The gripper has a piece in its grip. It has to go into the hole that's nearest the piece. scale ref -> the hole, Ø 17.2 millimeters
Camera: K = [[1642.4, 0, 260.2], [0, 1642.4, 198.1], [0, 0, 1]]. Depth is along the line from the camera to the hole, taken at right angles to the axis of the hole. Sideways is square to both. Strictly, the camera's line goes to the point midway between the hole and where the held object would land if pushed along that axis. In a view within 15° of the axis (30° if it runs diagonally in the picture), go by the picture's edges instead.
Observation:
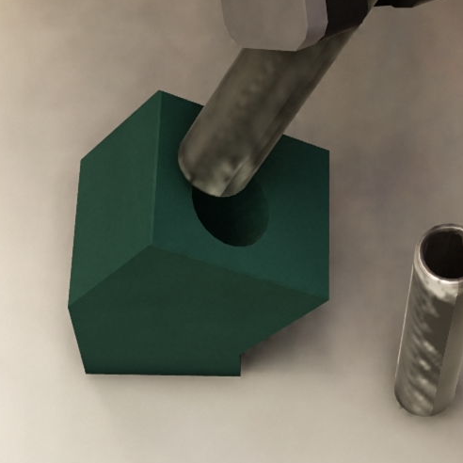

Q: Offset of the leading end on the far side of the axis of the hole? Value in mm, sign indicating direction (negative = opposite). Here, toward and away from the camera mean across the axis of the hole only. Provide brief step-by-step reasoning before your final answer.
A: Leading end at [212, 166], hole at [230, 204]
Gap along the axis ≈ 2.8 mm
Pushed straight in, it lands at [204, 172]
Its miss has a component of 2.0 px to the near side
Scale that way ≈ 4.04 px/mm
Offset = 2.0 / 4.04 = 0.5 mm
So: -0.5

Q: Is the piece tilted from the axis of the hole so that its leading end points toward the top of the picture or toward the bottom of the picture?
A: down
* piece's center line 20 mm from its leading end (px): [256, 100]
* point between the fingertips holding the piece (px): [358, 24]
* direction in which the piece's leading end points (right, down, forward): [-0.41, 0.57, 0.71]
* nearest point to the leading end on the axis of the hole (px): [239, 198]
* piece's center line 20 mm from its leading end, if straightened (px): [271, 119]
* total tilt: 12°
